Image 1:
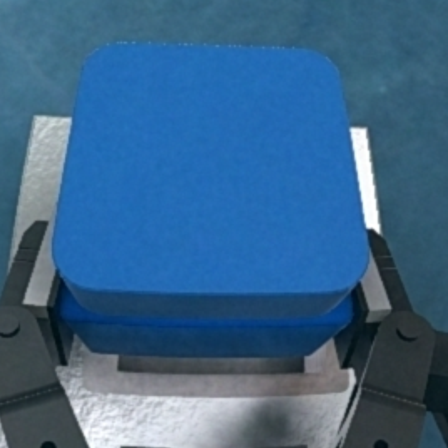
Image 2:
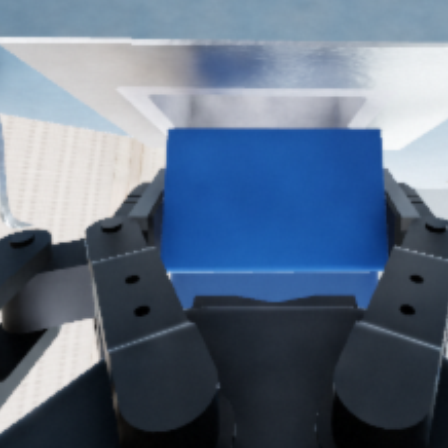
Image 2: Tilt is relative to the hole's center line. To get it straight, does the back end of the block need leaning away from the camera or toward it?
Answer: Toward the camera

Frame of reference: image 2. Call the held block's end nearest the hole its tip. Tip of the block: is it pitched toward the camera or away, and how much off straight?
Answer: Toward, 5°

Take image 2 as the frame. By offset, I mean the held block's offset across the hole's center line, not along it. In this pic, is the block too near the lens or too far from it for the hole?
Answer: Too far

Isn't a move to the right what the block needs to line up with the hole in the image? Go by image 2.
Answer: No

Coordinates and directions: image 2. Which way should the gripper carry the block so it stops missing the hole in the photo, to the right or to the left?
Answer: It should carry it to the left.
